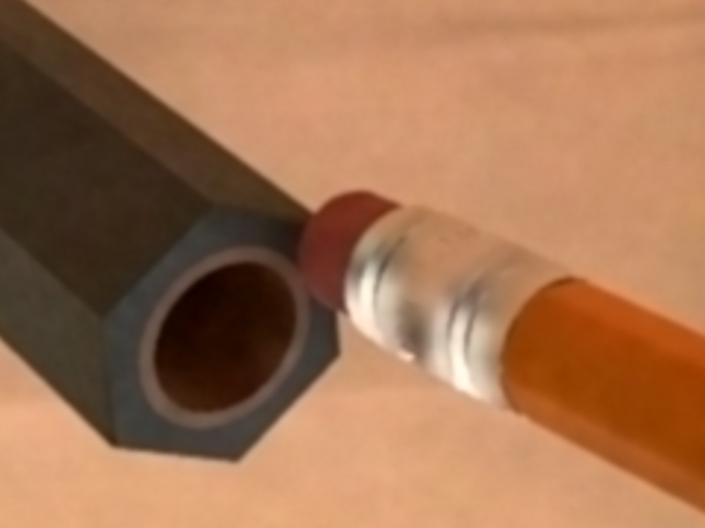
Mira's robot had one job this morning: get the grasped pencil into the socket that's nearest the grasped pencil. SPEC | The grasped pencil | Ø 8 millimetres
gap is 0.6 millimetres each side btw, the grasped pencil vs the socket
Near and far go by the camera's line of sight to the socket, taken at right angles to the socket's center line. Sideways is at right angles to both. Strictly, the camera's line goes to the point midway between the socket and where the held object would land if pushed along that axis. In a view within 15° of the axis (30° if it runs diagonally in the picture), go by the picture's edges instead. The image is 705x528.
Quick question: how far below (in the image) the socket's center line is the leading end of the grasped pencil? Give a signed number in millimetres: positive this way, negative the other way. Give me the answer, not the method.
-8

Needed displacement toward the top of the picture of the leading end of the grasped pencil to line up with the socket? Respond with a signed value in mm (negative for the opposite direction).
-8

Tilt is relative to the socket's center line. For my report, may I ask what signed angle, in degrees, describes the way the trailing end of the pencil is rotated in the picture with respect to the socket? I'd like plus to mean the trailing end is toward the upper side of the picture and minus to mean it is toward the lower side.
+7°

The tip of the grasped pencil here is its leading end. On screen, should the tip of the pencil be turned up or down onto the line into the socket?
up

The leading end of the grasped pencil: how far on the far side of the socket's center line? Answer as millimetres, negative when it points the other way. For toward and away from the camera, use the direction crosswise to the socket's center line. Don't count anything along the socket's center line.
+1

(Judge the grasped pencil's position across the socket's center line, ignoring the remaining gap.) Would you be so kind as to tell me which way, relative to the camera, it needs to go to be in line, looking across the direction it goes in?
Toward the camera
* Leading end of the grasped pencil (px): (341, 243)
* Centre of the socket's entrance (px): (226, 337)
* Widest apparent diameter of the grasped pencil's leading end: 121 px
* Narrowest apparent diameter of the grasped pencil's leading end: 90 px
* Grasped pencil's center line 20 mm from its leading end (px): (579, 360)
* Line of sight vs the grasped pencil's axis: 41°
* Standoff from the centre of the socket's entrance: 2 mm
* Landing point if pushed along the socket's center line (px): (326, 232)
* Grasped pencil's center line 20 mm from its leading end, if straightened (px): (560, 406)
